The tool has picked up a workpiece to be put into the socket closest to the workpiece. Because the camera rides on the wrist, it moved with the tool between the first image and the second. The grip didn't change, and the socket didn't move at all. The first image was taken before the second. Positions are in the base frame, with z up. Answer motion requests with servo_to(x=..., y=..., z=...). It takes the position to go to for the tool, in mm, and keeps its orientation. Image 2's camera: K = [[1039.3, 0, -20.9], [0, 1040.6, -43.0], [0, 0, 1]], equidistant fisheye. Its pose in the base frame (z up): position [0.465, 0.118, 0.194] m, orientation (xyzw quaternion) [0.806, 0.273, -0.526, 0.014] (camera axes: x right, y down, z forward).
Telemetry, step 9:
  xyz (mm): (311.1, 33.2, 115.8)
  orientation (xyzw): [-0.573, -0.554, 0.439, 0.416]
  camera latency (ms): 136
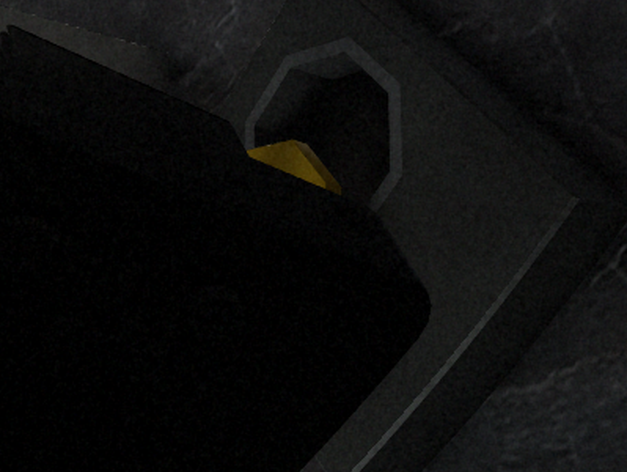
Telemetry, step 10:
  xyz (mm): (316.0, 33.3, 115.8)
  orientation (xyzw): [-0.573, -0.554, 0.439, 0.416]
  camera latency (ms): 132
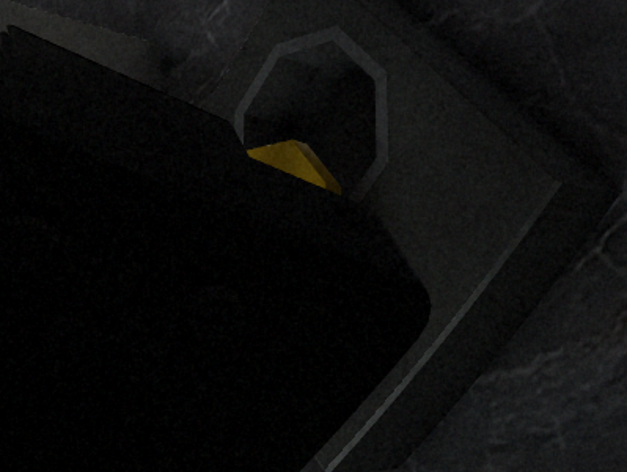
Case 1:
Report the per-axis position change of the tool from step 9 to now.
(4.9, 0.1, 0.0)

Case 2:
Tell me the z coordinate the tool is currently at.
115.8

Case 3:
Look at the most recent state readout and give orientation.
[-0.573, -0.554, 0.439, 0.416]
